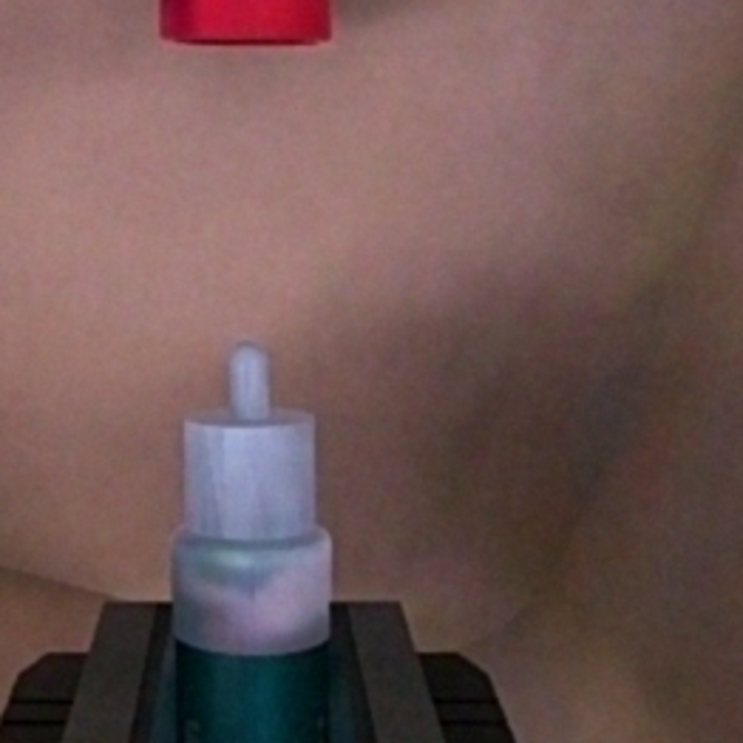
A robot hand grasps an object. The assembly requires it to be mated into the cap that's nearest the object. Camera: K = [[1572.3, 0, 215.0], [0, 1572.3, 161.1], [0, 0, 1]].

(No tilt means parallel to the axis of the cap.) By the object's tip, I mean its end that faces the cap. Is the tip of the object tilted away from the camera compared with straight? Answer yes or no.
yes
